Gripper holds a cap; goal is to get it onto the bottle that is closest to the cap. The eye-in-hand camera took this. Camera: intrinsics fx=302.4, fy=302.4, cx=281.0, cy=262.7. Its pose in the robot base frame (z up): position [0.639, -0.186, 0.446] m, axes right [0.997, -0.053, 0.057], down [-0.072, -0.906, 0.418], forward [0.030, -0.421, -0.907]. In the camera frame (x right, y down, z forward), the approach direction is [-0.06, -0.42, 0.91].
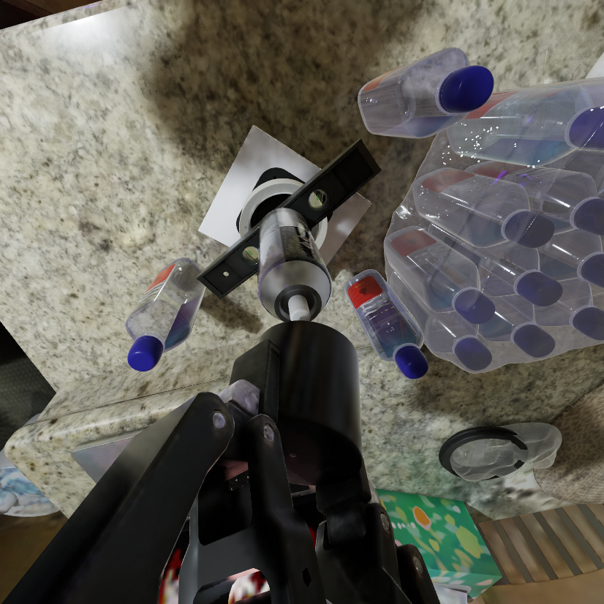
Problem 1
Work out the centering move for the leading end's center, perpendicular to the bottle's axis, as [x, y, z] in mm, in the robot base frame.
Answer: [0.5, 4.4, 0.0]

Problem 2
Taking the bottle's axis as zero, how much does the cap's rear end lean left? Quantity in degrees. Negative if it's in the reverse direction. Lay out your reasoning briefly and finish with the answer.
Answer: Leading end at (306, 357)
30 mm back along its center line: (298, 413)
If it were straight, that would be at (315, 408)
The difference has a component of 18.0 px left
At about 2.37 px/mm, that's 18.0 / 2.37 = 7.6 mm
Its rear end leans asin(7.6 / 30) = 15° that way, so its leading end points right
=> 15

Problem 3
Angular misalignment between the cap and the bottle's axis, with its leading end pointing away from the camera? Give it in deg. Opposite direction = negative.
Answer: -6

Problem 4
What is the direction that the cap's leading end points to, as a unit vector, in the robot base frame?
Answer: [0.24, 0.14, -0.96]

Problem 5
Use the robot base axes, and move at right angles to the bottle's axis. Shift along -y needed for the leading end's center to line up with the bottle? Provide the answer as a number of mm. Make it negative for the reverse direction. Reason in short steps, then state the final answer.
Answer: Move right ≈ 1.1 mm, along [0.99, 0.13, 0.00]
Move farther from the camera ≈ -4.3 mm, along [0.13, -0.99, 0.00]
y: 1.1 × 0.13 + -4.3 × -0.99 = 4.4 mm
=> -4.4

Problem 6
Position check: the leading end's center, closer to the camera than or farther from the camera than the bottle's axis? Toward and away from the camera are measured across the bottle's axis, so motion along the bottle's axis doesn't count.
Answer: Farther

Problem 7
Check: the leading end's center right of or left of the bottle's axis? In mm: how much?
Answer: Left, 1.1 mm

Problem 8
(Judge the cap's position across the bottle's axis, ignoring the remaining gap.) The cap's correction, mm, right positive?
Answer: 1.1 mm
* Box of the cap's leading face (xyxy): [256, 320, 358, 389]
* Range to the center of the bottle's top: 18.0 cm
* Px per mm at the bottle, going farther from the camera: 1.4
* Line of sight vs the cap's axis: 51°
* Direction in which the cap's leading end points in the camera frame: [0.17, -0.54, 0.82]
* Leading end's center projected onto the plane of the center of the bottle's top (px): (299, 324)
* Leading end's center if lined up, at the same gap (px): (306, 350)
